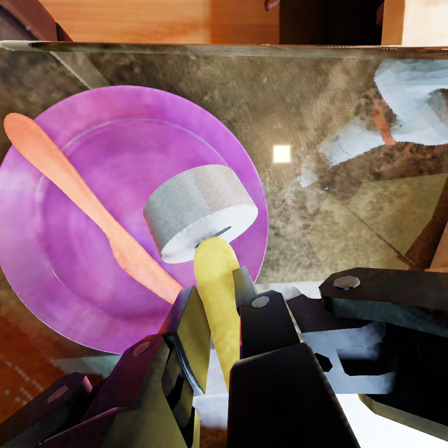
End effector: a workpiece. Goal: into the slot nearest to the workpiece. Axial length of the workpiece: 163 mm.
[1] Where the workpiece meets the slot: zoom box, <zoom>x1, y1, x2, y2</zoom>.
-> <zoom>120, 170, 330, 380</zoom>
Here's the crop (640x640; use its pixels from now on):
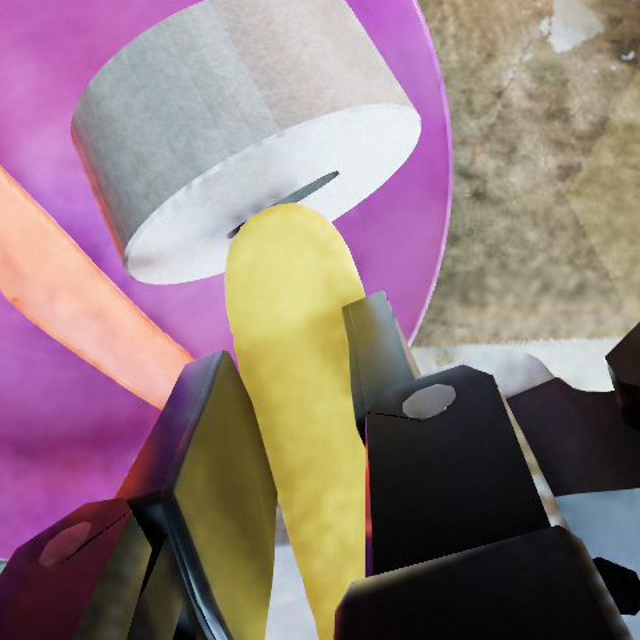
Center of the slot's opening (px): (282, 205)
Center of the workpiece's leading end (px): (269, 208)
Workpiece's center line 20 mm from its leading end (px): (302, 324)
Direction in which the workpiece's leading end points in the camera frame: [-0.29, -0.89, 0.36]
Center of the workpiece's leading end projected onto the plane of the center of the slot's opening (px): (265, 201)

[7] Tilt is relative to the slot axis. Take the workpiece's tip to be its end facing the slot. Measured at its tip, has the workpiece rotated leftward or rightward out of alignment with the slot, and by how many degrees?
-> Rightward, 10.6°

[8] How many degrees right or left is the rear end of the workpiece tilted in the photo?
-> 10.6° left.

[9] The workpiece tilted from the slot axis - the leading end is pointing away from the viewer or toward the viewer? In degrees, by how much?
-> 1.4° away

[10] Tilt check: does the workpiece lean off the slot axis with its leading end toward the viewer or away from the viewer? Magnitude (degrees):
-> 1.4° away

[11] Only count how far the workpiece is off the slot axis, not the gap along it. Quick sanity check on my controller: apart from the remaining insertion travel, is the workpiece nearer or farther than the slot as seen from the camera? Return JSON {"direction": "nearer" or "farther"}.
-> {"direction": "nearer"}

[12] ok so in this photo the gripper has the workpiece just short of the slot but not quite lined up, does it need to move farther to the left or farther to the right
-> farther to the right

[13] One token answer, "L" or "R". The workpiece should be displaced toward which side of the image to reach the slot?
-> R
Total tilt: 10.7°
